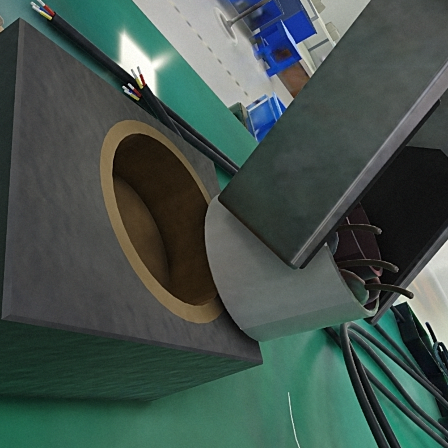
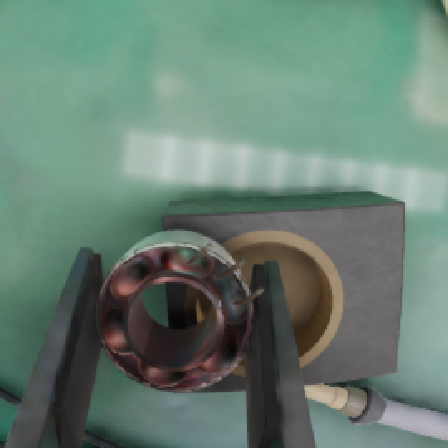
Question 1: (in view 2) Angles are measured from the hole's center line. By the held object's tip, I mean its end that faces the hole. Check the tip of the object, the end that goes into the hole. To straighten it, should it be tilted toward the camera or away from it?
Toward the camera

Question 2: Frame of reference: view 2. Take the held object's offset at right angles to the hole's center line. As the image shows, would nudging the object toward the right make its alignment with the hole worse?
No

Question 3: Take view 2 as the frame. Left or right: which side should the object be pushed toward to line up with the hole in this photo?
right

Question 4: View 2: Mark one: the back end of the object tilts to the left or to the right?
right

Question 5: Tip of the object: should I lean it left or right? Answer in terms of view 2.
Right.

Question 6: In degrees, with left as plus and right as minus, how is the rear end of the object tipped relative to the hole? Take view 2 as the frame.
-2°

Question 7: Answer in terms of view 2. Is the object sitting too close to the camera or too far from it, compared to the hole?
Too close

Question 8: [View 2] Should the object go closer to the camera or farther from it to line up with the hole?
Farther

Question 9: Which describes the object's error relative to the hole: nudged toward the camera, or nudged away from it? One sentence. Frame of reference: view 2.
It's nudged toward the camera.
